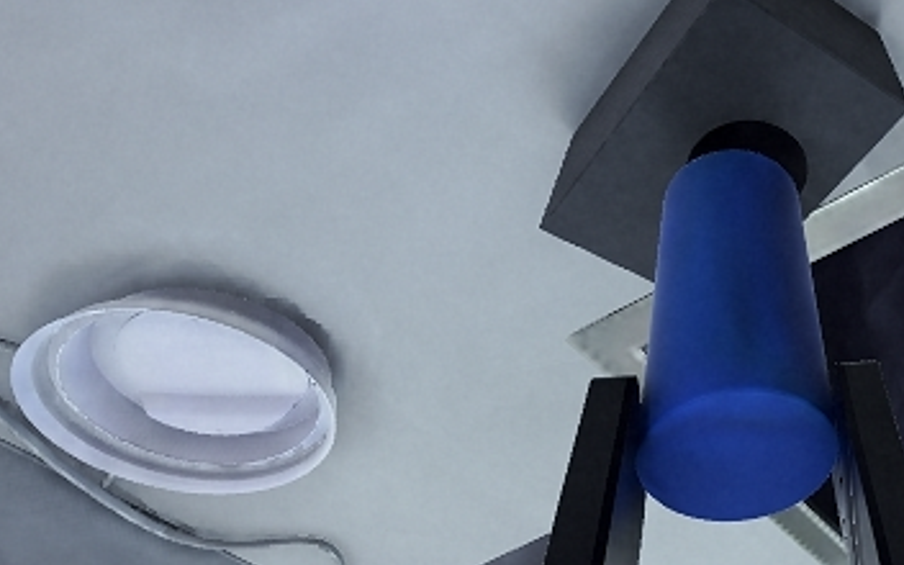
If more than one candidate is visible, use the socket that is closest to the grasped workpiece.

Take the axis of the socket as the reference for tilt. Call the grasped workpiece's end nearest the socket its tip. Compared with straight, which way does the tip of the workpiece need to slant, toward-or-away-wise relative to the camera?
Toward the camera
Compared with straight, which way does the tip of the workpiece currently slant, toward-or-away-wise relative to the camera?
Away from the camera
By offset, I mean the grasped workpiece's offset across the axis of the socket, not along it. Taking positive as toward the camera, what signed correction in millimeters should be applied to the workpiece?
-5.6 mm
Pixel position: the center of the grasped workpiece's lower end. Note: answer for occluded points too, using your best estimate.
(731, 205)
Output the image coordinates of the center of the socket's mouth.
(747, 172)
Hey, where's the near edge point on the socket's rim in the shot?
(746, 120)
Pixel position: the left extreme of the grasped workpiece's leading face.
(663, 208)
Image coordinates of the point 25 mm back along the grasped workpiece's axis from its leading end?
(734, 285)
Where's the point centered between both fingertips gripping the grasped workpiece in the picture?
(737, 416)
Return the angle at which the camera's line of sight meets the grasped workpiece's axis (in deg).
36
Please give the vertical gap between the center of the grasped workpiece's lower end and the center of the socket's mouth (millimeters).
20.2
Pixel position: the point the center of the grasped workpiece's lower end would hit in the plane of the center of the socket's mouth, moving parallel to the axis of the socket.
(731, 154)
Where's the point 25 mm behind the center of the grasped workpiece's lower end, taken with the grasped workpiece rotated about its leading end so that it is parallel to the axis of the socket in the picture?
(731, 288)
